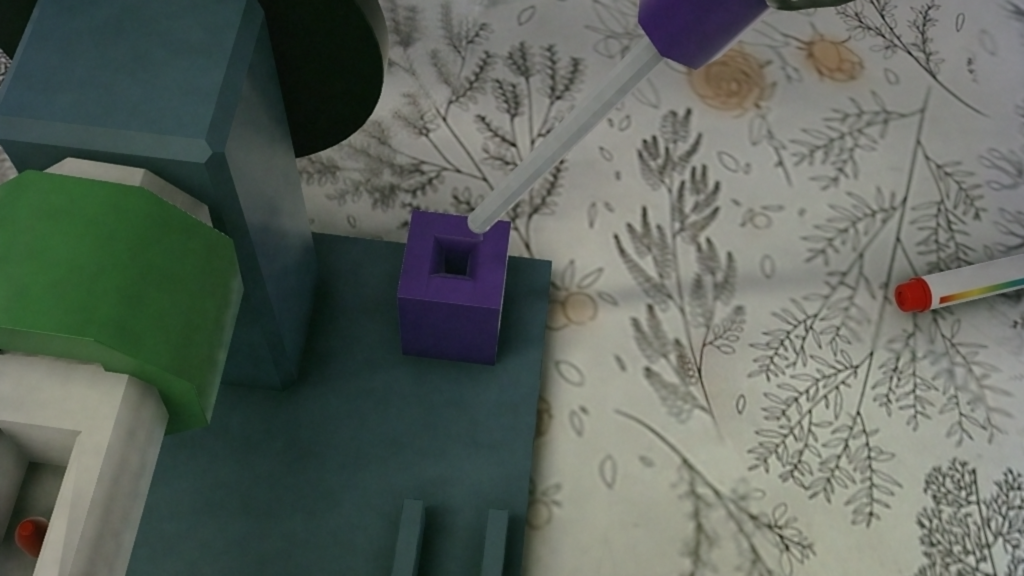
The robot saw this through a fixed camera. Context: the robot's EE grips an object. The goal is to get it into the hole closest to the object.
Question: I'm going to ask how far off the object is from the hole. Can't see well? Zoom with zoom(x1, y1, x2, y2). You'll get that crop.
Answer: zoom(370, 140, 630, 400)
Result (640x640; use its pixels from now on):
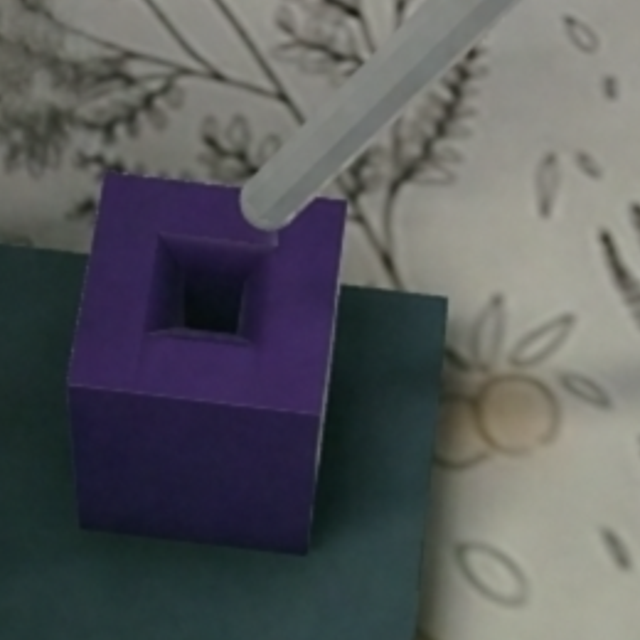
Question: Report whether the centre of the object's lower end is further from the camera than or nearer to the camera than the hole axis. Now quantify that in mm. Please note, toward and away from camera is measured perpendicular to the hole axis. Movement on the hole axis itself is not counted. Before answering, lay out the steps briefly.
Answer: Lower end at (257, 212), hole at (210, 289)
Gap along the axis ≈ 25.4 mm
Pushed straight in, it lands at (251, 341)
Its miss has a component of 50.6 px nearer to the camera
Scale that way ≈ 8.49 px/mm
Offset = 50.6 / 8.49 = 6.0 mm
Final answer: Nearer, 6.0 mm
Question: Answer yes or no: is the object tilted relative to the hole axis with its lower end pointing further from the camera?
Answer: Yes
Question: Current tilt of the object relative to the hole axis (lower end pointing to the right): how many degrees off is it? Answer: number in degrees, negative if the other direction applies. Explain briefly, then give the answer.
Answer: Lower end at (257, 212)
30 mm back along its center line: (398, 73)
If it were straight, that would be at (266, 25)
The difference has a component of 133.9 px to the right
At about 11.89 px/mm, that's 133.9 / 11.89 = 11.3 mm
Its top leans asin(11.3 / 30) = 22° that way, so its lower end points to the left
Final answer: -22
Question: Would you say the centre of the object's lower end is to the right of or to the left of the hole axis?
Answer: Right
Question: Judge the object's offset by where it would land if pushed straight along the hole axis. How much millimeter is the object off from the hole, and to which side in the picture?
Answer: 4.4 mm to the right
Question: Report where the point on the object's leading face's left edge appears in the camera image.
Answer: (234, 207)
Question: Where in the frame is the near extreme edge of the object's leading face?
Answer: (256, 235)
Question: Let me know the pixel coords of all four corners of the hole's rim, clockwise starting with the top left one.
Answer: (163, 237), (270, 249), (257, 343), (148, 330)
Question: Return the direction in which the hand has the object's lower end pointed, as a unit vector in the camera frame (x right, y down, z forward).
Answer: [-0.43, 0.34, 0.84]
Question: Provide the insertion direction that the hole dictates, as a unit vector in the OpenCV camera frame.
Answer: [-0.06, 0.47, 0.88]
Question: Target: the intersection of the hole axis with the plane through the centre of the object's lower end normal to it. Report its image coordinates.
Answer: (212, 157)
